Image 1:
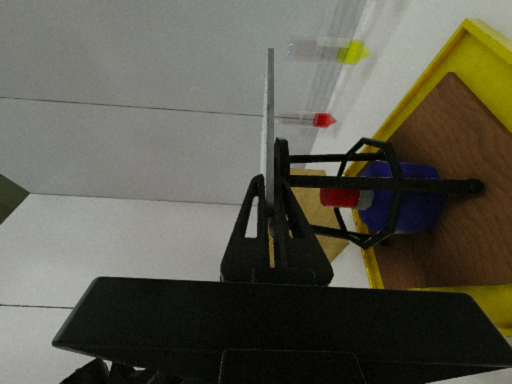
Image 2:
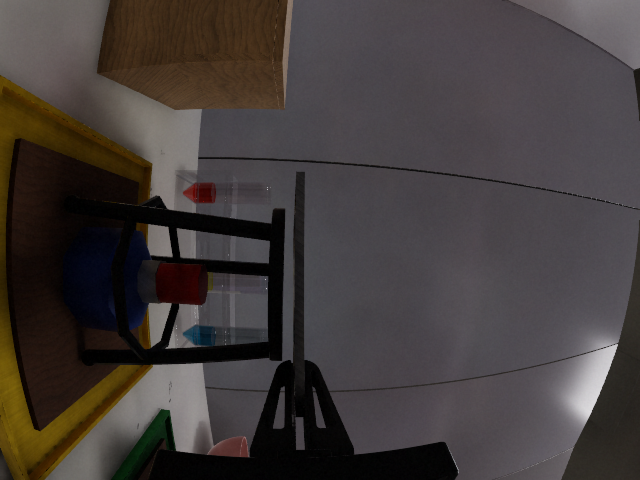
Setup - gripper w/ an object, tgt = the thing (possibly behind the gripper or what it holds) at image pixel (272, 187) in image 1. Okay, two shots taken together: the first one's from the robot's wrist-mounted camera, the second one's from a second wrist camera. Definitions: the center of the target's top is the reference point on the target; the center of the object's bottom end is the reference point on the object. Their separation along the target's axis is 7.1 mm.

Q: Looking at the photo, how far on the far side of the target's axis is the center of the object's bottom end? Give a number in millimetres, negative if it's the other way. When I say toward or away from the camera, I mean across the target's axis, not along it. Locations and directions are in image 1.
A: 3
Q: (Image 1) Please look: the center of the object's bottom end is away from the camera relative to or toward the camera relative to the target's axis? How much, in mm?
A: away, 3 mm
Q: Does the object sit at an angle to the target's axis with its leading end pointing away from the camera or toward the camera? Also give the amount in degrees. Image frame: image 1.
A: 0 degrees
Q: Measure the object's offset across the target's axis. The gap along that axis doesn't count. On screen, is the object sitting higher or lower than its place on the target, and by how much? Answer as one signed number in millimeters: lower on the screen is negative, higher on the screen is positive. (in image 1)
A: +23 mm
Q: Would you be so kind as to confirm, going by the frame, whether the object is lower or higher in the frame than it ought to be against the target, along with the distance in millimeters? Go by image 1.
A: Higher, 23 mm
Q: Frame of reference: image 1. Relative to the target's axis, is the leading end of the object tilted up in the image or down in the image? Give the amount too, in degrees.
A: up, 1 degree
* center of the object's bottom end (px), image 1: (266, 163)
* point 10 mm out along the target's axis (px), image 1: (262, 187)
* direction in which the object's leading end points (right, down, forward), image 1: [1.00, 0.03, 0.01]
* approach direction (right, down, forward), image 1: [1.00, 0.06, 0.01]
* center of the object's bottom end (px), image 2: (293, 296)
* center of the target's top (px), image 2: (283, 284)
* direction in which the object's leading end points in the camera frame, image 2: [-1.00, -0.01, -0.09]
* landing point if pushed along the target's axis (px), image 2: (283, 296)
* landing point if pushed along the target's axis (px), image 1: (274, 163)
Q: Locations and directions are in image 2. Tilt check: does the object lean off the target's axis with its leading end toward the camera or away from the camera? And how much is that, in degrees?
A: away, 1 degree
